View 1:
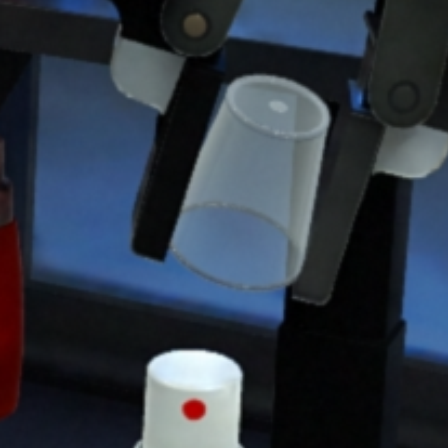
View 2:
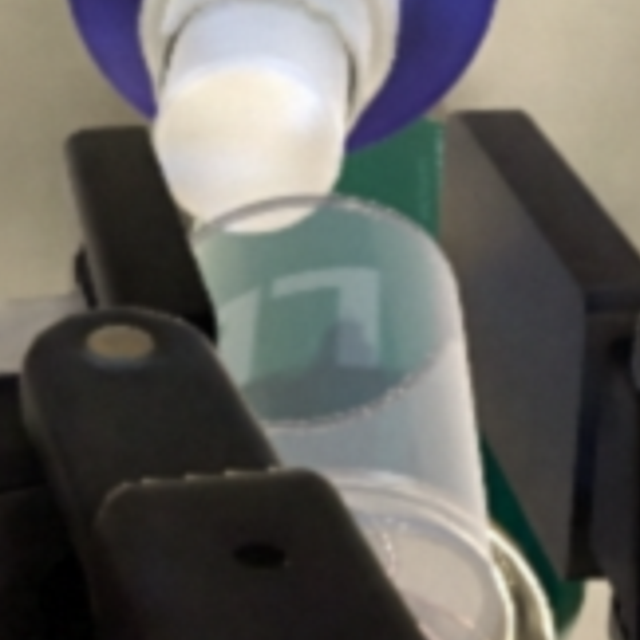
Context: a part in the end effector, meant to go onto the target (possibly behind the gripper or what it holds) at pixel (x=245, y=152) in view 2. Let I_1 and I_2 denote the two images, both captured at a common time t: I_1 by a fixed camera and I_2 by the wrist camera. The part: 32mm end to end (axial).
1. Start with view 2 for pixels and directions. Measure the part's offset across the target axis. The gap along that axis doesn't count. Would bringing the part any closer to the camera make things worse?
No
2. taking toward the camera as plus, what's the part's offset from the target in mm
-2 mm
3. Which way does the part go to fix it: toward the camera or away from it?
Toward the camera, 2 mm.
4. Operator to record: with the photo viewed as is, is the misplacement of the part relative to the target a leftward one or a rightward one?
Rightward
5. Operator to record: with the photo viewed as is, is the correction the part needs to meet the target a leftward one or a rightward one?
Leftward
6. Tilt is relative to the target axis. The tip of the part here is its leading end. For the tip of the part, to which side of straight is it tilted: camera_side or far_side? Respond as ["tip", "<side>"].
["tip", "camera_side"]
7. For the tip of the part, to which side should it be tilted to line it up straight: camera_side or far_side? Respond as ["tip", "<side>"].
["tip", "far_side"]
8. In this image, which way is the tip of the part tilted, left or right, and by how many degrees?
Left, 12 degrees
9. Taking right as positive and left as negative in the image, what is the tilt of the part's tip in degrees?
-12°
